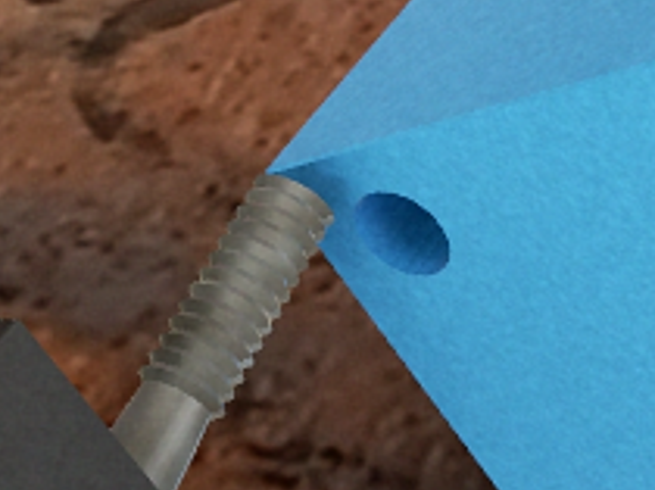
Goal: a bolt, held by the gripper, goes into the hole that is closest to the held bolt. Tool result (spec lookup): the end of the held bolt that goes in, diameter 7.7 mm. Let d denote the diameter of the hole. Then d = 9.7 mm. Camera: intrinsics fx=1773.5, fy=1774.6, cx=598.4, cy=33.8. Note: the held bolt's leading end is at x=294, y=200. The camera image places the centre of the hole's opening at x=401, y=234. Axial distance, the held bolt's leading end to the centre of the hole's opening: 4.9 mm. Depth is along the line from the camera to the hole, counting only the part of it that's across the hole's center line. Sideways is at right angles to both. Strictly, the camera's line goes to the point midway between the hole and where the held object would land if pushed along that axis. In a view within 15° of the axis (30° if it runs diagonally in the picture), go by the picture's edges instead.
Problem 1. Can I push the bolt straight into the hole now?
Not yet. Swing the bolt's back end 8° to the left and 14° toward the viewer, pivoting on its leading end. Shift the bolt 9.3 mm to the right and 1.0 mm away from the viewer. Then slide it straight in.
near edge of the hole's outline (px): x=423, y=207
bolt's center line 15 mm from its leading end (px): x=207, y=348
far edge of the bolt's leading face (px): x=283, y=214
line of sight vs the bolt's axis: 68°
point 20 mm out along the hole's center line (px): x=285, y=393
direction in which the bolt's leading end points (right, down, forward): [0.38, -0.76, 0.53]
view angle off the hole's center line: 52°
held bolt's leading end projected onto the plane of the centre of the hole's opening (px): x=322, y=165
